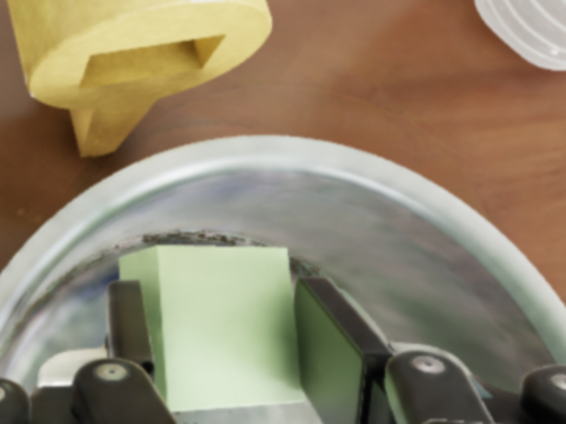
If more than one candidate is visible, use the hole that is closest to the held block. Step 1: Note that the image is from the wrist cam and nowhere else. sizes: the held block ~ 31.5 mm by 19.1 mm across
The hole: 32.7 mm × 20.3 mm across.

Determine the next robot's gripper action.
Tilt the held block's back end 11 degrees right, pivoting on its leading end. Turn it 13 degrees counterclockwise, as seen from its back end. Shift the held block 2.7 mm farther from the camera. Then push it straight in.
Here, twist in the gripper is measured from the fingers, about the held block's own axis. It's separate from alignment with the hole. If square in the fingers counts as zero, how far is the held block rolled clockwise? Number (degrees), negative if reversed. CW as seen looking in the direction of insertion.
+20
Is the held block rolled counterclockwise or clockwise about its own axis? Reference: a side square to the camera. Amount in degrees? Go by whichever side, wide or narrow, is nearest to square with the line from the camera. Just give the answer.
31 degrees clockwise
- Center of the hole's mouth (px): (150,62)
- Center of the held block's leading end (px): (201,252)
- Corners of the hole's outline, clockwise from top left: (90,55), (227,34), (201,69), (77,89)
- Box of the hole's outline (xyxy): [77, 34, 227, 89]
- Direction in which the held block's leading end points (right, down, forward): [-0.04, -0.96, 0.27]
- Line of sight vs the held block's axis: 83 degrees
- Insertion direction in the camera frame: [-0.23, -0.94, 0.26]
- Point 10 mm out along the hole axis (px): (160,101)
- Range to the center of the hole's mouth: 18.7 cm
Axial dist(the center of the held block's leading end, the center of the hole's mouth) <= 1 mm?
No
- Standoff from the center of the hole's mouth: 46.6 mm
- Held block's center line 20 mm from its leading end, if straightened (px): (227,344)
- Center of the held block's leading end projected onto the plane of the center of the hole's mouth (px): (148,58)
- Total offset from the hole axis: 2.7 mm
